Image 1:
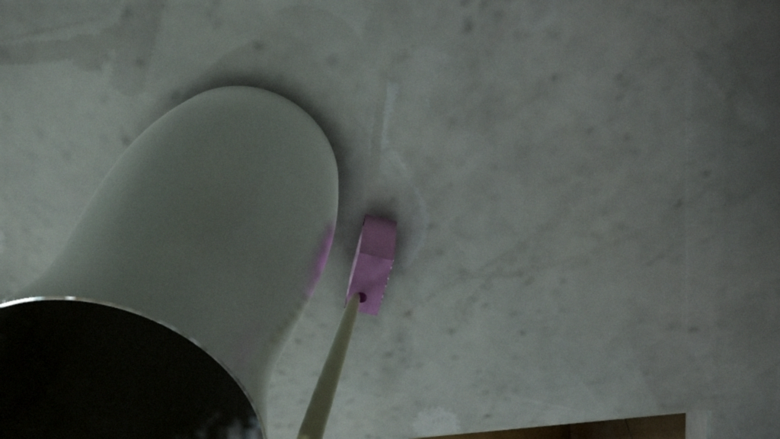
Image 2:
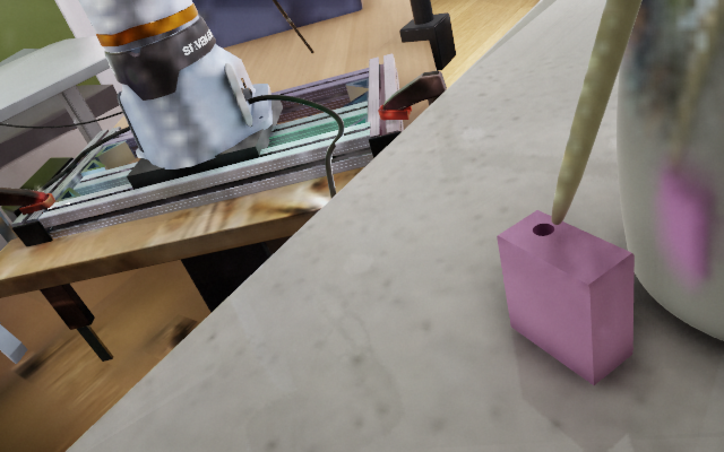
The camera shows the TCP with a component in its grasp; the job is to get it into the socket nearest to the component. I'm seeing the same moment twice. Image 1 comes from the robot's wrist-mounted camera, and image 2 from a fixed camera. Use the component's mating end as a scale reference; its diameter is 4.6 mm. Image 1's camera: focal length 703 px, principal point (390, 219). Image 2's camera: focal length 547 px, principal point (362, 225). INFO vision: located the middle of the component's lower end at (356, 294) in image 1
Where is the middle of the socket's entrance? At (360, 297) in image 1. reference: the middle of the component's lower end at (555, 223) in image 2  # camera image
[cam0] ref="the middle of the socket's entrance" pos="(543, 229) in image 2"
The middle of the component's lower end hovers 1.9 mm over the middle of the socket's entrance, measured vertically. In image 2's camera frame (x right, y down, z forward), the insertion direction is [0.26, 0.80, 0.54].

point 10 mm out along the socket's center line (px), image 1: (358, 311)
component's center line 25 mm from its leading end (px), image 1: (350, 312)
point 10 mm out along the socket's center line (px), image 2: (540, 197)
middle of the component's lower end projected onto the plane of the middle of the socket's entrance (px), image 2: (556, 229)
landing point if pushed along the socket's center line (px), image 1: (357, 292)

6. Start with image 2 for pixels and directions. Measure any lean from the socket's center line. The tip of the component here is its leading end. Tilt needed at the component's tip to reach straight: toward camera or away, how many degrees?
Toward, 9°

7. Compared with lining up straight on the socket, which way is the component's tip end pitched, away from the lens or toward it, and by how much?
Away from the lens, 9°

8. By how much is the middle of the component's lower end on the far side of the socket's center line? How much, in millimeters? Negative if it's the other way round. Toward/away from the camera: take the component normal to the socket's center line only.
-0.2

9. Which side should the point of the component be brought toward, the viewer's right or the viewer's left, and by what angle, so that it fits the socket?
The viewer's right, 15°

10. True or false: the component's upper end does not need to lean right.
true

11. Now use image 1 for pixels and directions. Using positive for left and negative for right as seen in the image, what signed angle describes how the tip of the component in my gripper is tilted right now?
-3°

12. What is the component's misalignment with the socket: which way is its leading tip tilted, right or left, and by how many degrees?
Right, 3 degrees
